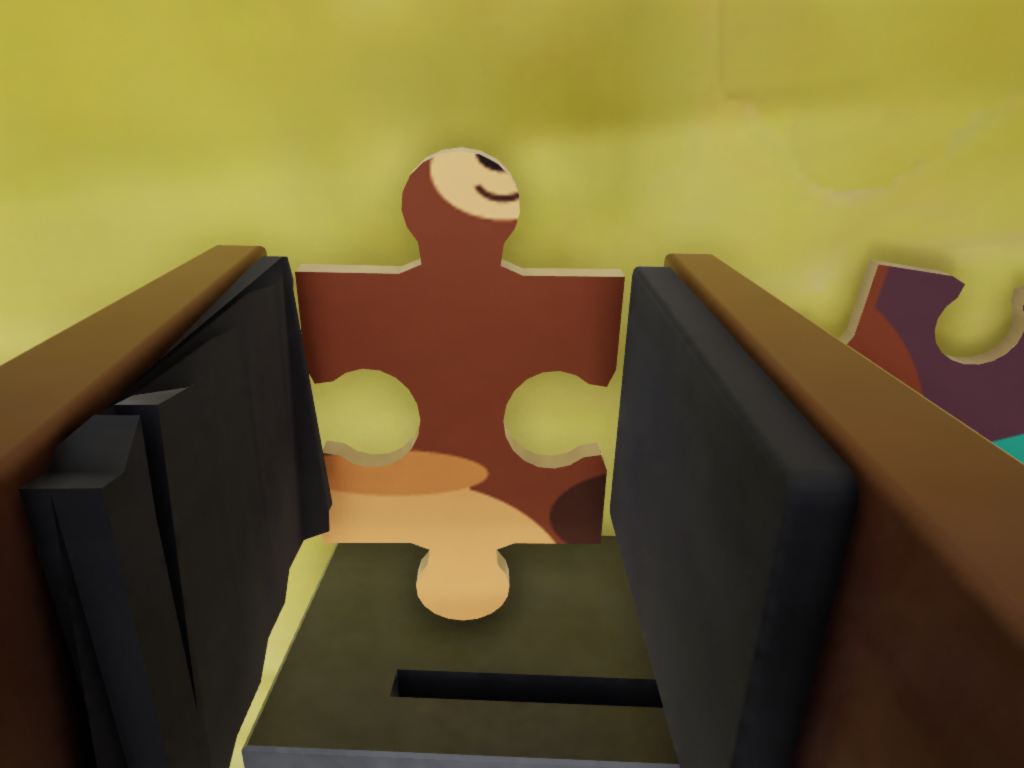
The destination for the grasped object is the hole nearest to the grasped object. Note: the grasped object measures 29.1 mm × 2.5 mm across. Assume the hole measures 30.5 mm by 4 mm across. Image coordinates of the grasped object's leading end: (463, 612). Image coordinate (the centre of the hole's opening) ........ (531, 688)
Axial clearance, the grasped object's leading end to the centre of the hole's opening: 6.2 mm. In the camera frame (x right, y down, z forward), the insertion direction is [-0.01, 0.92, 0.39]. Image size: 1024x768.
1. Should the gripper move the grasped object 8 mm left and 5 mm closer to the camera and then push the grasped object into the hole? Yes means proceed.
No. That move goes the wrong way. Tilt the grasped object's back end 2 degrees farther from the camera, pivoting on its leading end. Roll it 4 degrees clockwise, as seen from its back end. Move the grasped object 8 mm right and 5 mm closer to the camera. Then slide it straight in.

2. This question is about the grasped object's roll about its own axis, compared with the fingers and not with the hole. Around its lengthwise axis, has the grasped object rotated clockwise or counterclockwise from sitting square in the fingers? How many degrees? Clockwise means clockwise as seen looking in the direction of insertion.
1 degree clockwise

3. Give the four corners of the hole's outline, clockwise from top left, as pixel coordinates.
(396, 669), (669, 680), (674, 708), (389, 696)

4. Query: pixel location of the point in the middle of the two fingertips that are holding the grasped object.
(467, 396)

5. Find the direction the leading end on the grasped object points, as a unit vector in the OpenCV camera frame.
[-0.02, 0.91, 0.42]

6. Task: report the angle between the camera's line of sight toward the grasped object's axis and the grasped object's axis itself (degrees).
48

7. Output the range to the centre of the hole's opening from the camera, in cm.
8.7 cm

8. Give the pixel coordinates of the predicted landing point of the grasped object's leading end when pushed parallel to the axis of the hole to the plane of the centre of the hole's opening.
(464, 655)
